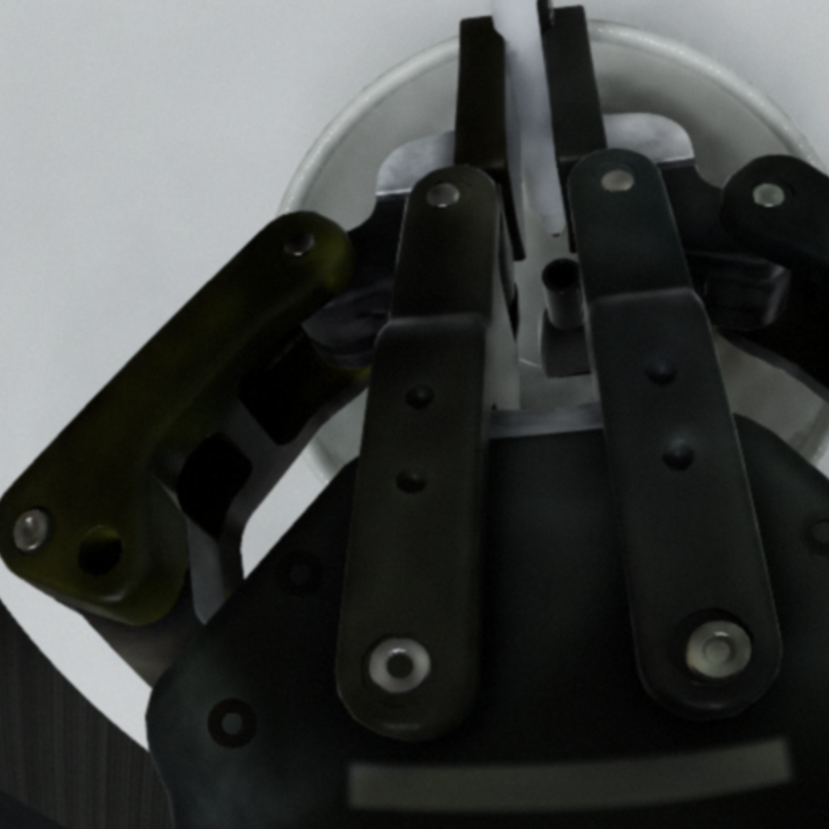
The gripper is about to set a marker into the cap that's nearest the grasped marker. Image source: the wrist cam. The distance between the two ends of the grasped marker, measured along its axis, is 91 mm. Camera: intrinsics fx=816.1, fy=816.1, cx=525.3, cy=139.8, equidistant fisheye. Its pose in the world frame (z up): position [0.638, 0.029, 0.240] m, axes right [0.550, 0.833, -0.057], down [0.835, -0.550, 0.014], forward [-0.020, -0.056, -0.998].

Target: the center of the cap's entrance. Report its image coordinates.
(562, 274)
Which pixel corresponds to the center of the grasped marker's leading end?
(556, 236)
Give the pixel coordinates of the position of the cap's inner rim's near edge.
(564, 287)
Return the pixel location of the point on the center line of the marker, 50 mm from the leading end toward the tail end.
(533, 81)
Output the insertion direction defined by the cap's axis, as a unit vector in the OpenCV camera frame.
[0.12, 0.68, 0.72]
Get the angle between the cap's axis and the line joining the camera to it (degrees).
34°
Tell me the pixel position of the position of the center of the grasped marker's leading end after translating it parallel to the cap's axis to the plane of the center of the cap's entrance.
(563, 280)
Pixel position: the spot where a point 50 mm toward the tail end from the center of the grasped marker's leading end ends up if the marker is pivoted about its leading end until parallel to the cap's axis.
(530, 69)
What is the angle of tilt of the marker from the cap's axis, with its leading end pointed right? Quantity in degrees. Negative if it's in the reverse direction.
0
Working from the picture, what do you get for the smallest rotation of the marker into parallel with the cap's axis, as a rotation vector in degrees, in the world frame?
[-1, -3, 0]
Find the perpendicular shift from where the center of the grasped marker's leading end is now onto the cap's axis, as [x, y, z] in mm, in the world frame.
[-1.1, 0.5, -1.2]
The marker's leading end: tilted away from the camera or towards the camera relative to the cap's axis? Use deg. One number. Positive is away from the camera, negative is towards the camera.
+4
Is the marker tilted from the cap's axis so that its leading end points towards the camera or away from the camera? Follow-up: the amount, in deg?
Away, 4°
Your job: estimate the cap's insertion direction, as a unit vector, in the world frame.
[0.62, -0.31, -0.72]
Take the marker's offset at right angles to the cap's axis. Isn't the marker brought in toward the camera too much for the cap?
Yes
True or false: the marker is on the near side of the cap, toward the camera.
True
